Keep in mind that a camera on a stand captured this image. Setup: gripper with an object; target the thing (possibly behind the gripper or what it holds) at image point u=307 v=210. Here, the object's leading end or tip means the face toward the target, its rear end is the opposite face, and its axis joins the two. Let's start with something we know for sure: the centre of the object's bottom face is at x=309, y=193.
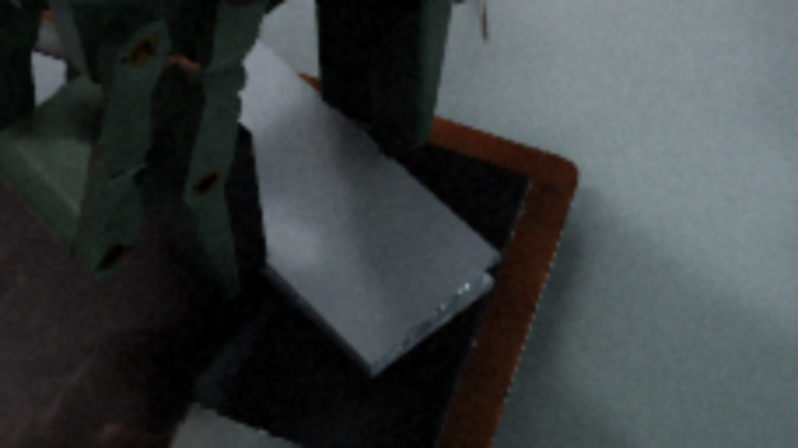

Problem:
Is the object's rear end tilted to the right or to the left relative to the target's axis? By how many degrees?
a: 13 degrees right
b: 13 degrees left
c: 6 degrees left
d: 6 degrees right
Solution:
c

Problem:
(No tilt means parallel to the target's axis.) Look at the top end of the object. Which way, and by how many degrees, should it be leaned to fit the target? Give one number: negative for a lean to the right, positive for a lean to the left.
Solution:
-6°

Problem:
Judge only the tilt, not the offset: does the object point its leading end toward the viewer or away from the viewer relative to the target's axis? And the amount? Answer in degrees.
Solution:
12 degrees away

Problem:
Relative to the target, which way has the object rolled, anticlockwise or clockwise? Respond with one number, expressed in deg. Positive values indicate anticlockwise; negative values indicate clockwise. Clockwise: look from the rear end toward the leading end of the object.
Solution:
-1

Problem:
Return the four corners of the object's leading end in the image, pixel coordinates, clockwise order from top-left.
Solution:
x=133, y=132, x=255, y=42, x=499, y=259, x=371, y=371

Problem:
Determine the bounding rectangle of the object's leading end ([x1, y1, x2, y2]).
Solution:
[133, 42, 499, 371]

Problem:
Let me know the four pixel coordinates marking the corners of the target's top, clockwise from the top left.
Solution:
x=130, y=145, x=254, y=76, x=497, y=279, x=372, y=372

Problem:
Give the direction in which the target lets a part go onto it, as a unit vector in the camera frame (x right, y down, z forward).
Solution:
[-0.06, 0.73, 0.68]

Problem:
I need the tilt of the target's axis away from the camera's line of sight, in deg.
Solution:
41

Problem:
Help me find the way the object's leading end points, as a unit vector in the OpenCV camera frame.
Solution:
[0.07, 0.59, 0.81]

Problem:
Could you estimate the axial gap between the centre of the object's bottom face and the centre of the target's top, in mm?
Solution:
6.1

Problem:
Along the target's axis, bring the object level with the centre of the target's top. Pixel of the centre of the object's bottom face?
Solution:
x=306, y=212

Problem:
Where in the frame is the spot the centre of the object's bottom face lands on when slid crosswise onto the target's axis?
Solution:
x=310, y=191
